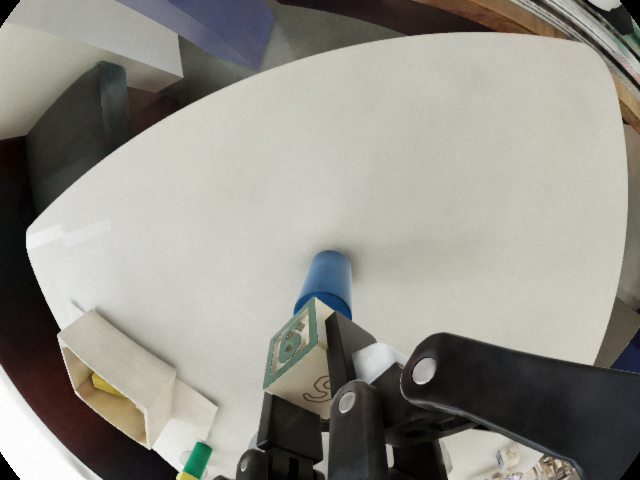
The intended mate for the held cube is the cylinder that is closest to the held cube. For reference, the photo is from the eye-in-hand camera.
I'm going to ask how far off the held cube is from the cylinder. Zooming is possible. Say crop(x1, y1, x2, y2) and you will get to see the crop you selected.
crop(250, 240, 410, 400)
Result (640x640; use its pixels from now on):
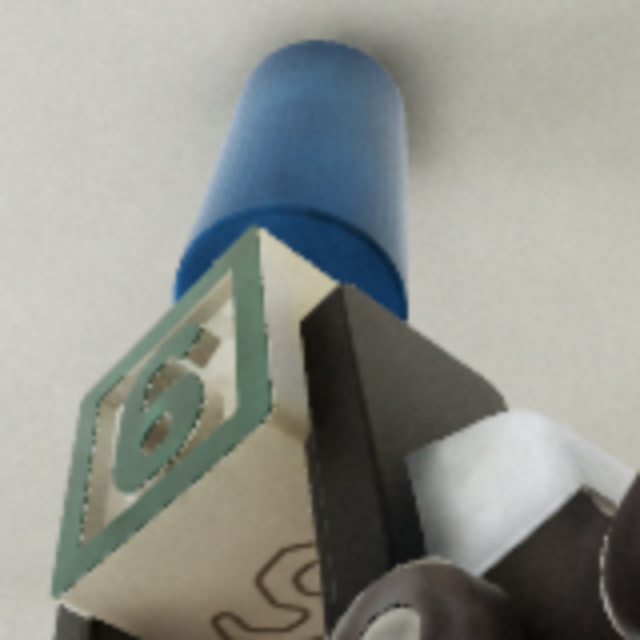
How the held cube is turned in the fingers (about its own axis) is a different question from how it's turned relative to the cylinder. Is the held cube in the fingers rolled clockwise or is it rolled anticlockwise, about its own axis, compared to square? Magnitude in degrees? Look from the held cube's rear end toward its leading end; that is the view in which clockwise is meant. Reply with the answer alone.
Clockwise, 0.8 deg
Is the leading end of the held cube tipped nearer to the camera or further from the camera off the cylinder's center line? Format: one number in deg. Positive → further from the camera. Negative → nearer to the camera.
1.3
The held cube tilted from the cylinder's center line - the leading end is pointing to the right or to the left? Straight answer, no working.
Left
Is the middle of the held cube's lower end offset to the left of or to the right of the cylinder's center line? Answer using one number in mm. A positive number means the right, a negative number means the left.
-1
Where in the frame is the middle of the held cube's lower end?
[271, 387]
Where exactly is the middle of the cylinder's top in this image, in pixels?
[288, 315]
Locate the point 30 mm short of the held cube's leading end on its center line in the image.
[292, 592]
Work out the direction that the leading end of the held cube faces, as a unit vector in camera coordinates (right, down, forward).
[-0.06, -0.29, 0.95]
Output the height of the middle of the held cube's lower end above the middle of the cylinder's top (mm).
14 mm
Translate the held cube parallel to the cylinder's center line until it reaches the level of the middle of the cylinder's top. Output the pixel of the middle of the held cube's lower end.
[283, 314]
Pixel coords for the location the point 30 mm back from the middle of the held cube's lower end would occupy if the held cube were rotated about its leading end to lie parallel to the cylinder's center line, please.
[237, 592]
